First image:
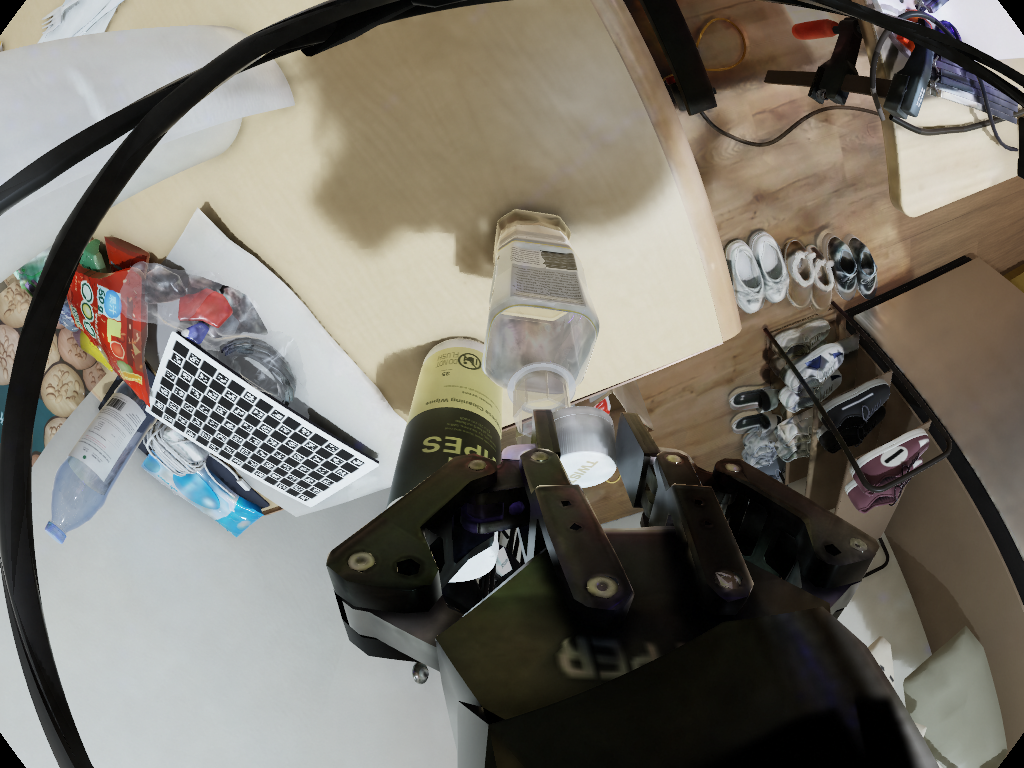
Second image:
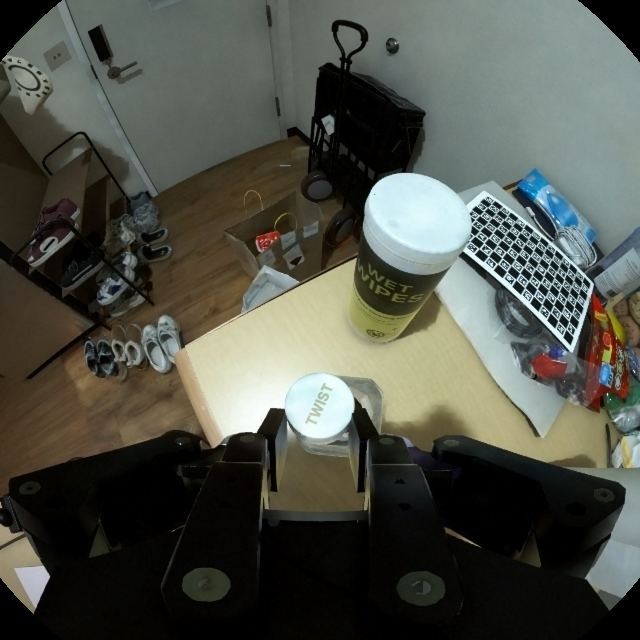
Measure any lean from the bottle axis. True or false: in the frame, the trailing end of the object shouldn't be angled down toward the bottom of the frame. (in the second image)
False
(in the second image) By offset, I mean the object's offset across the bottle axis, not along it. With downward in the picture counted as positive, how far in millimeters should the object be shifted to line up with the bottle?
-0.9 mm
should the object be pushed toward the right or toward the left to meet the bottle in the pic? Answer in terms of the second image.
toward the right
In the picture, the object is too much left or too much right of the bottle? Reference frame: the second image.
Too much left
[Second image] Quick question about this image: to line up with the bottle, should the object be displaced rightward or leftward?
It should be displaced rightward.
